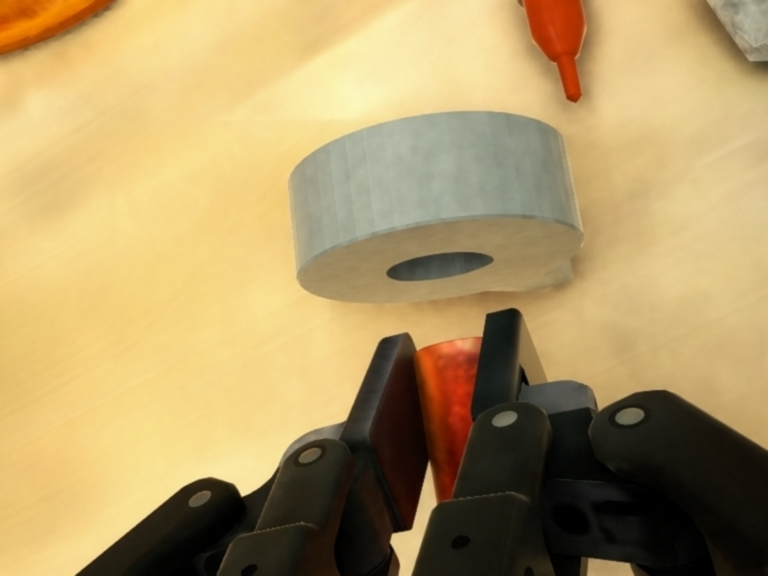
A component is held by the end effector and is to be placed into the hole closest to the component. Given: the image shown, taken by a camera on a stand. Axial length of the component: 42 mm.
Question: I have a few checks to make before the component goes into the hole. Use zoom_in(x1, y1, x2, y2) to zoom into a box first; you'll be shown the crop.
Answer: zoom_in(280, 140, 600, 460)
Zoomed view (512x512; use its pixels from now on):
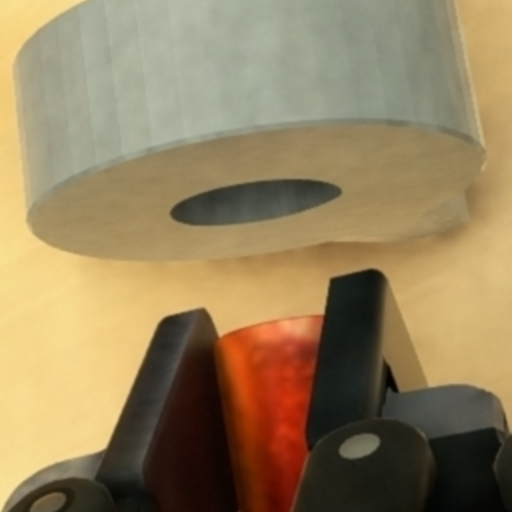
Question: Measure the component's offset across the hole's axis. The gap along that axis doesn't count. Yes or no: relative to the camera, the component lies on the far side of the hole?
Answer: No
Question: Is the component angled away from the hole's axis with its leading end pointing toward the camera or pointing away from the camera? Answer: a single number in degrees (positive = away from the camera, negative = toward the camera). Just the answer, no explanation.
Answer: 1
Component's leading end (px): [290, 330]
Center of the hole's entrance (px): [255, 203]
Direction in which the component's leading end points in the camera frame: [-0.14, -0.96, 0.26]
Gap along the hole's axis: 20.8 mm
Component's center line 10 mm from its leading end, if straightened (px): [301, 408]
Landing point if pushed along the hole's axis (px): [267, 174]
